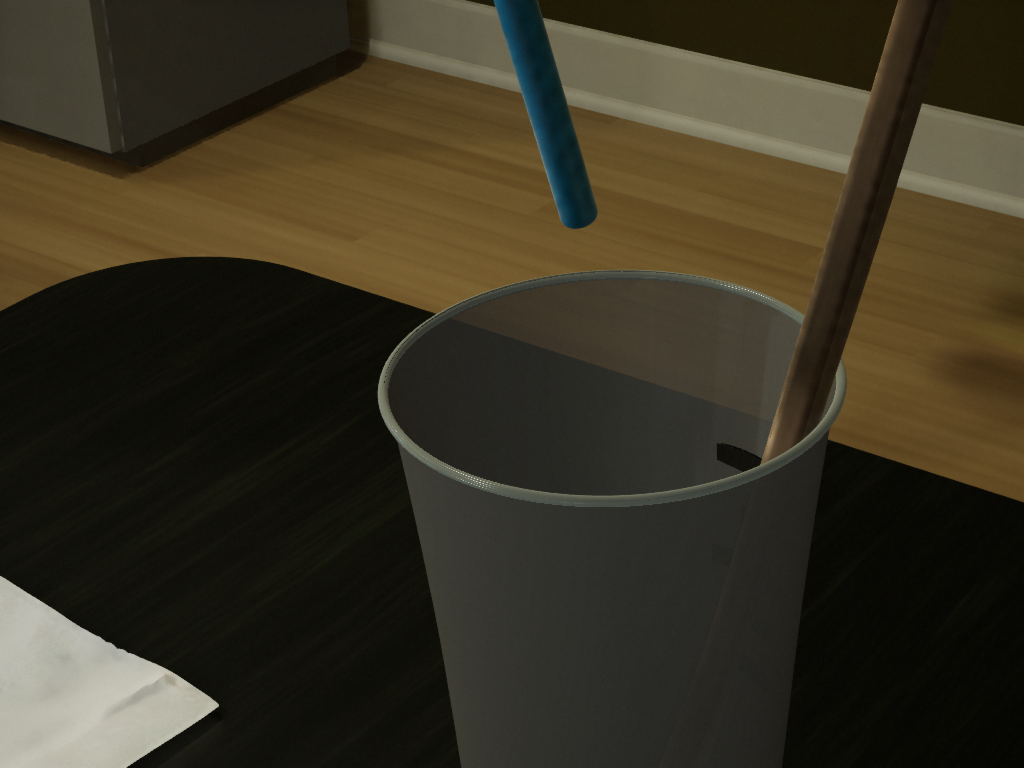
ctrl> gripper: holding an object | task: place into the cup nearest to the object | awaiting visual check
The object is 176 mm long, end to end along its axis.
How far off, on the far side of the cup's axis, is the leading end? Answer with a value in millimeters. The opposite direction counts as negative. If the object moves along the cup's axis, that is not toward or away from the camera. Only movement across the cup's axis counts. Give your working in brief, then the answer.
Leading end at (580, 218), cup at (610, 373)
Gap along the axis ≈ 53.7 mm
Pushed straight in, it lands at (588, 468)
Its miss has a component of 94.4 px closer to the camera
Scale that way ≈ 2.49 px/mm
Offset = 94.4 / 2.49 = 37.9 mm
Final answer: -37.9
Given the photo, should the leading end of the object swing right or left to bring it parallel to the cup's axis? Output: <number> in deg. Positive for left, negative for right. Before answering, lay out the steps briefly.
Leading end at (580, 218)
30 mm back along its center line: (542, 89)
If it were straight, that would be at (575, 64)
The difference has a component of 33.6 px left
At about 5.71 px/mm, that's 33.6 / 5.71 = 5.9 mm
Its back end leans asin(5.9 / 30) = 11° that way, so its leading end points right
Final answer: 11
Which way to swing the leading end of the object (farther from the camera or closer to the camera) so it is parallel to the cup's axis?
closer
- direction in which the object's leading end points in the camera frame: [0.24, 0.70, 0.67]
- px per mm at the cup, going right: 4.8
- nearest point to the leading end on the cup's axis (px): (604, 136)
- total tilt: 19°
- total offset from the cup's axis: 38.2 mm
